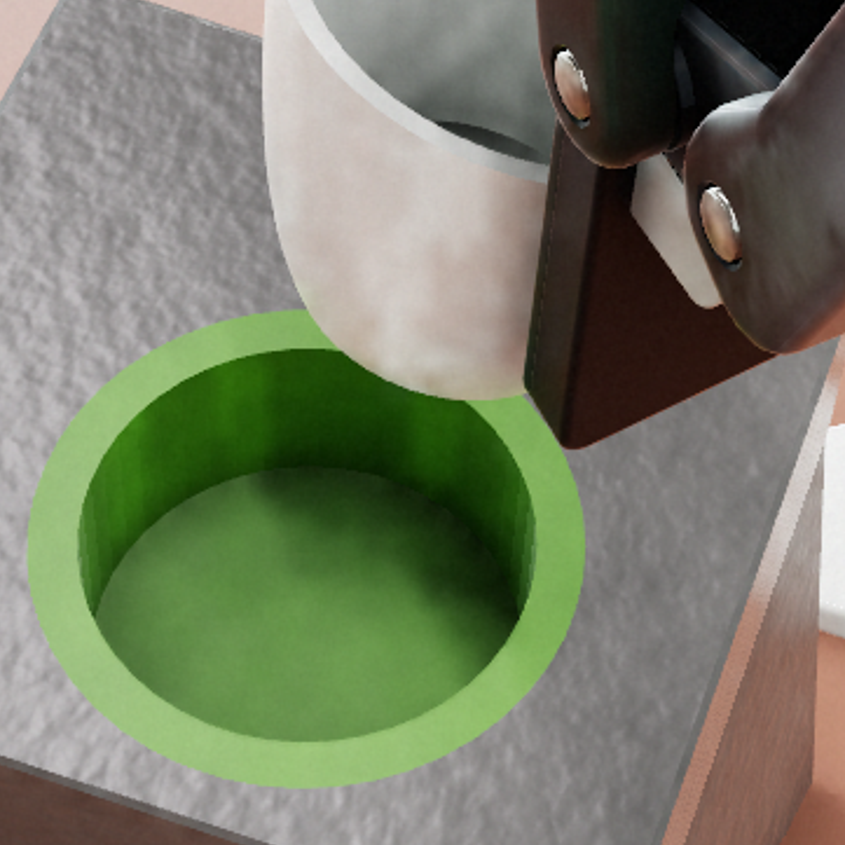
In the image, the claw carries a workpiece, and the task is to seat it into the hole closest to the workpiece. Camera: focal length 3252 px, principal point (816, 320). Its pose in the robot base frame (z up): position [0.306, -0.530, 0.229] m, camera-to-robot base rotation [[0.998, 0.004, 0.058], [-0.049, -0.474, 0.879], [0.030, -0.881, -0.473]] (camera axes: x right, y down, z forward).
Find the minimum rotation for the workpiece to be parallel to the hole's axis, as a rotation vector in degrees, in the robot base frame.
[6, -9, -5]
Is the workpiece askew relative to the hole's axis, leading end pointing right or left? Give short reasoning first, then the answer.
Leading end at (448, 275)
30 mm back along its center line: (535, 30)
If it were straight, that would be at (464, 52)
The difference has a component of 71.3 px right
At about 13.05 px/mm, that's 71.3 / 13.05 = 5.5 mm
Its back end leans asin(5.5 / 30) = 11° that way, so its leading end points left
Final answer: left
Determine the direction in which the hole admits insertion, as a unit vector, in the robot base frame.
[-0.08, 0.46, -0.88]
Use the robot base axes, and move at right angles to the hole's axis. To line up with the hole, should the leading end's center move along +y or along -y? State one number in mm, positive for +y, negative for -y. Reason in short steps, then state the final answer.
Move right ≈ -11.2 mm, along [1.00, 0.05, -0.07]
Move farther from the camera ≈ -4.6 mm, along [-0.01, 0.89, 0.46]
y: -11.2 × 0.05 + -4.6 × 0.89 = -4.7 mm
Final answer: -4.7
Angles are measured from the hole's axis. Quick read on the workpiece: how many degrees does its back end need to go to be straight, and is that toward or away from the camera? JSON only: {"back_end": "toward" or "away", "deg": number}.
{"back_end": "toward", "deg": 6}
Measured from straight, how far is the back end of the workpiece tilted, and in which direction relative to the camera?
6°, away from the camera
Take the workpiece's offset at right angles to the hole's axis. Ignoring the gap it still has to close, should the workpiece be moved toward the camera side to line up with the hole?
Yes
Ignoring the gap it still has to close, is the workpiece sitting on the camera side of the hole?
No
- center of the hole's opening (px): (309, 537)
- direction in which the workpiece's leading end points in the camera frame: [-0.30, 0.62, 0.72]
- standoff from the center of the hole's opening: 36.5 mm
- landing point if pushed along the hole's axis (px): (433, 498)
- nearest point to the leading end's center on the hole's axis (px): (311, 316)
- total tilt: 12°
